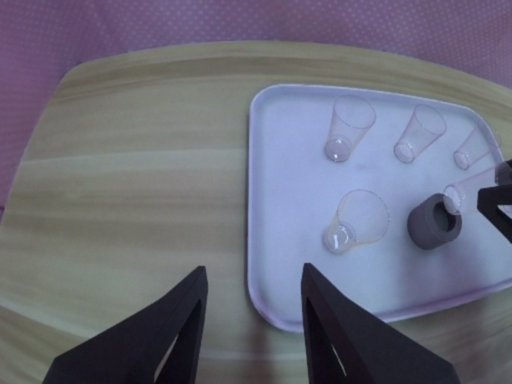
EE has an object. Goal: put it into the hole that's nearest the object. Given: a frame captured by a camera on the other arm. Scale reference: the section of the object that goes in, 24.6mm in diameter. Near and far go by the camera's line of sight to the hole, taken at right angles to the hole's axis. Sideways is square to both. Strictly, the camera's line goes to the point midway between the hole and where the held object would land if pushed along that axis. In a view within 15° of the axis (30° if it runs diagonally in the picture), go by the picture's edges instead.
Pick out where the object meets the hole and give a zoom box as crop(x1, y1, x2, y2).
crop(400, 140, 500, 240)
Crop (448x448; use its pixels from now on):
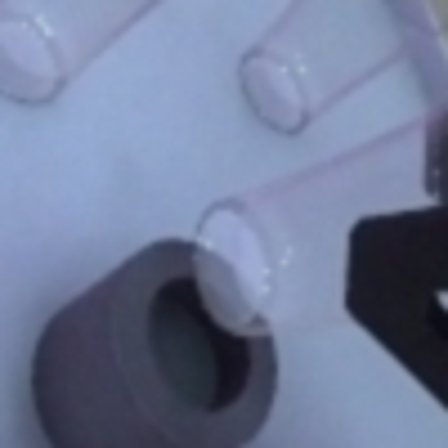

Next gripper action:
Tilt the object's back end 16 degrees up in the image and 3 degrees toward the camera, pivoting on its leading end. Shift the object 8.3 mm down in the image and 7.0 mm toward the camera. Then slide it straight in.

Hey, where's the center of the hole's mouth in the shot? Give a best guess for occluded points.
(200, 342)

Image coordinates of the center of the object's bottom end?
(230, 268)

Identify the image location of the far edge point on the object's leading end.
(263, 246)

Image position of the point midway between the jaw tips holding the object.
(391, 204)

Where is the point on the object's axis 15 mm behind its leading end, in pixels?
(293, 254)

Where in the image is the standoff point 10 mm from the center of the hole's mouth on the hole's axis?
(233, 322)

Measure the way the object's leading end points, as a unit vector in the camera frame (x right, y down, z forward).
[-0.13, 0.17, 0.98]

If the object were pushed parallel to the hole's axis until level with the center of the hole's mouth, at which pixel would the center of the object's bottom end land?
(201, 288)
